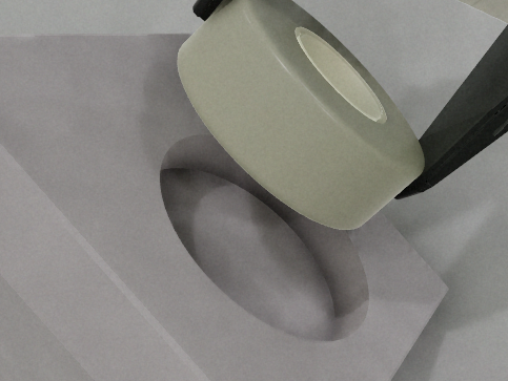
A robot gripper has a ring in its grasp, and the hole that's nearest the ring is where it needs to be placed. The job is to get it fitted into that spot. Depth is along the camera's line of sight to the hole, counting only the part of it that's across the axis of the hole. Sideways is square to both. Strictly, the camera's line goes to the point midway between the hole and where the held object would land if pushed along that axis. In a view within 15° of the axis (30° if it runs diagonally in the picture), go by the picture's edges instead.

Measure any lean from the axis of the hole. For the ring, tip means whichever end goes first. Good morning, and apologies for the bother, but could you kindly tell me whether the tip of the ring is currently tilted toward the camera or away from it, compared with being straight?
Toward
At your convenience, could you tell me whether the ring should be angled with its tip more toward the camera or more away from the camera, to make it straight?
Away
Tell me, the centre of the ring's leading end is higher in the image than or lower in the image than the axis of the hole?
Higher
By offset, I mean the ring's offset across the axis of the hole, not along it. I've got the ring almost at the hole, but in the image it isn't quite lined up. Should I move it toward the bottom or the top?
bottom
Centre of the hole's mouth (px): (274, 232)
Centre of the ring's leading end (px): (276, 137)
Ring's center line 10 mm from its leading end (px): (312, 102)
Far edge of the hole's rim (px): (311, 189)
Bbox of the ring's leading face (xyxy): [173, 44, 362, 233]
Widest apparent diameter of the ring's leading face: 253 px
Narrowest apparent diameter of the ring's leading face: 85 px
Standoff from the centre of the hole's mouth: 14.0 mm
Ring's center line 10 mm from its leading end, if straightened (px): (310, 102)
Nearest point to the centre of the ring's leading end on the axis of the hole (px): (321, 187)
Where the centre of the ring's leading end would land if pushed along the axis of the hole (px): (230, 182)
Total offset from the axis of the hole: 13.1 mm
